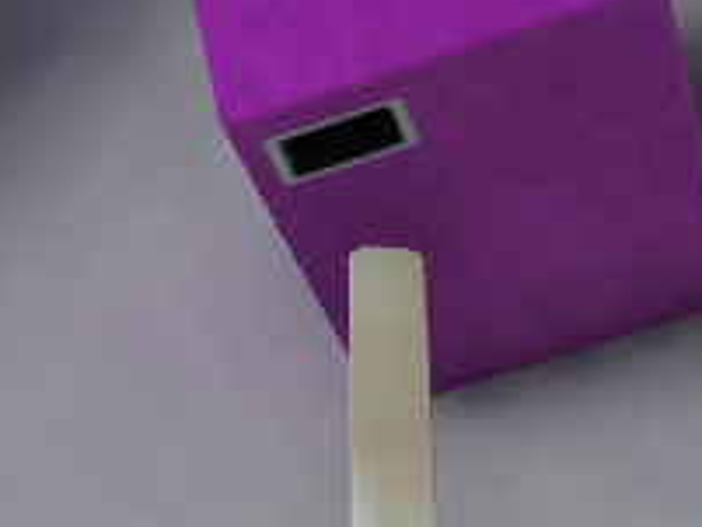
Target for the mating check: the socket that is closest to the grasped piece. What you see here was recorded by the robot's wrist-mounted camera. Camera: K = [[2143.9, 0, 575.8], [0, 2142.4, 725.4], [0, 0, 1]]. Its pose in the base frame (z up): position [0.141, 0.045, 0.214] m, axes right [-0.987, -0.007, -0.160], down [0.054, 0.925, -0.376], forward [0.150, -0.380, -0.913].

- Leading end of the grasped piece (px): (386, 252)
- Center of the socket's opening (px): (342, 142)
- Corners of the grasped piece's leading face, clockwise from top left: (350, 245), (422, 247), (422, 259), (350, 258)
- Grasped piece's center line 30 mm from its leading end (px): (393, 475)
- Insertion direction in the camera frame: [-0.23, -0.89, 0.40]
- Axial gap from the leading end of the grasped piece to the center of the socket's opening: 12.3 mm
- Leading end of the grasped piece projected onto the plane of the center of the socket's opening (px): (360, 146)
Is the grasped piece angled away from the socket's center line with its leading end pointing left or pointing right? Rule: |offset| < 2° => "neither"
Right
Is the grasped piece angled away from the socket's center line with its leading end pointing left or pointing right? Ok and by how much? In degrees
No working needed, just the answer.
Right, 7.1°
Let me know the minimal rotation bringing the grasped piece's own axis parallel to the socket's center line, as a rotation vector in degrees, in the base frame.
[-18, -4, 5]
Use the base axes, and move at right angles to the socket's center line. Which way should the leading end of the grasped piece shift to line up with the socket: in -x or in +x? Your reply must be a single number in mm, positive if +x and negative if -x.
1.4
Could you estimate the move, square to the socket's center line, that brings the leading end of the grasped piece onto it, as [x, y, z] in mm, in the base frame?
[1.4, 0.3, 1.3]
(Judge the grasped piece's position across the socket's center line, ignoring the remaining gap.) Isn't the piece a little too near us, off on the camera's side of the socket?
No
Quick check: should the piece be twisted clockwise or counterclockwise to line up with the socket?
counterclockwise
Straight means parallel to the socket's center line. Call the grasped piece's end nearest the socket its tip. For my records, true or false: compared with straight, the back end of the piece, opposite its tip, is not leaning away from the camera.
True
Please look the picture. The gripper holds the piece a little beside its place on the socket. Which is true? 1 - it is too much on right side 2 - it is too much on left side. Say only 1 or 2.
1
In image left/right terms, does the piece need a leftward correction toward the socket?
Yes
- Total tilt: 18.9°
